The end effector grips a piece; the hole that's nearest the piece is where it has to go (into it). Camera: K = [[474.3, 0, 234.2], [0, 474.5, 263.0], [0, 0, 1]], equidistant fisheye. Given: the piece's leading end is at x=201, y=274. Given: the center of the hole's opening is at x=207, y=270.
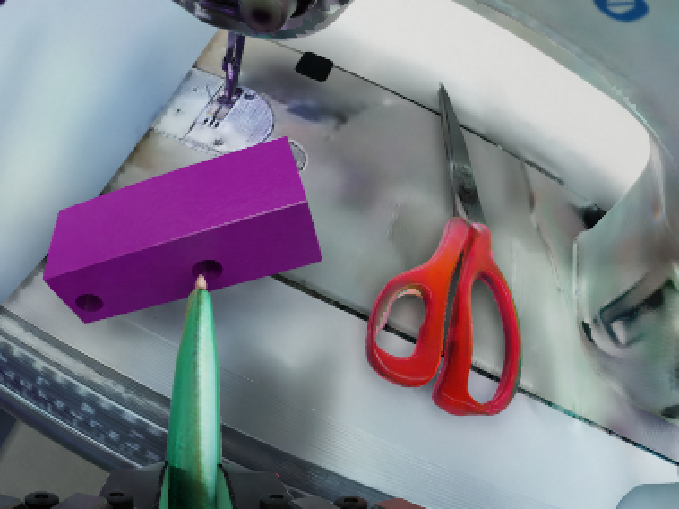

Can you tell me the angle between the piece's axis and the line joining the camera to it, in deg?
57 degrees
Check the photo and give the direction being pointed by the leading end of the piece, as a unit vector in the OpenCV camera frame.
[0.00, -0.82, 0.57]
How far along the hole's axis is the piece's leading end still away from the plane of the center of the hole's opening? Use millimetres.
2 mm
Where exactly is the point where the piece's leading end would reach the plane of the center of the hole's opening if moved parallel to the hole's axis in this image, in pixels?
x=200, y=270
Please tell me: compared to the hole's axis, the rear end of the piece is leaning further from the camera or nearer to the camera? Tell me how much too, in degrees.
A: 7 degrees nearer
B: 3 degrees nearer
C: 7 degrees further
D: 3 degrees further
C
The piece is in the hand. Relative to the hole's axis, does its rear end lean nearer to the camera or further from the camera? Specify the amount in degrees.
further, 7 degrees
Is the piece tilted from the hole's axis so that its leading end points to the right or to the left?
right
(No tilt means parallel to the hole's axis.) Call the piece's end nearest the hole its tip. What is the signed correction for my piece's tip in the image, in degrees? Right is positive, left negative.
-5°
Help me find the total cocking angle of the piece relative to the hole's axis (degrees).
9 degrees
